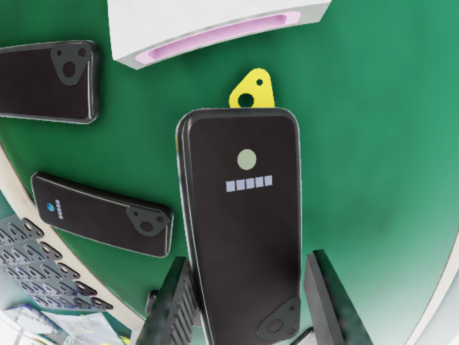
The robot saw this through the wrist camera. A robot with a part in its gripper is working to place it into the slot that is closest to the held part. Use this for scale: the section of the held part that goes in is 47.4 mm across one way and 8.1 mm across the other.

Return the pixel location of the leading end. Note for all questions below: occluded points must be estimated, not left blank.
(240, 108)
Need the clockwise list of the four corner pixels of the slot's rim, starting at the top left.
(144, 52), (288, 12), (285, 24), (155, 59)
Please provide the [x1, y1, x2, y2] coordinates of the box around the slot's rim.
[144, 12, 288, 59]
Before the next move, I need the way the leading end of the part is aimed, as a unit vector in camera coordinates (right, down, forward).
[-0.06, -1.00, -0.07]
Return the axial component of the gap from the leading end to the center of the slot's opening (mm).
25.6
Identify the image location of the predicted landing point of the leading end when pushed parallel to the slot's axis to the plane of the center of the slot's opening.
(224, 43)
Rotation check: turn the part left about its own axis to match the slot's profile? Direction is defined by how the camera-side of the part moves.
Yes
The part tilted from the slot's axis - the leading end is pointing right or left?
Right
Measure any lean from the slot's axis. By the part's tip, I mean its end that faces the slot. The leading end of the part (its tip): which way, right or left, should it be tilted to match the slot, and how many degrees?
Left, 10°
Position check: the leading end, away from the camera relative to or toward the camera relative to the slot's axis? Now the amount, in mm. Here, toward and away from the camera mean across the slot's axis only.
10.1 mm away
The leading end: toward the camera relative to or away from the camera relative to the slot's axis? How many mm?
10.1 mm away
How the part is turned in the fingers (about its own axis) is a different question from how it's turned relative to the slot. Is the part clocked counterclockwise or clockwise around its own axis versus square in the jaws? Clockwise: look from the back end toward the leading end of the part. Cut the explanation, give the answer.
Clockwise
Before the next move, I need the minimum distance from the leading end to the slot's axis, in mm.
10.3
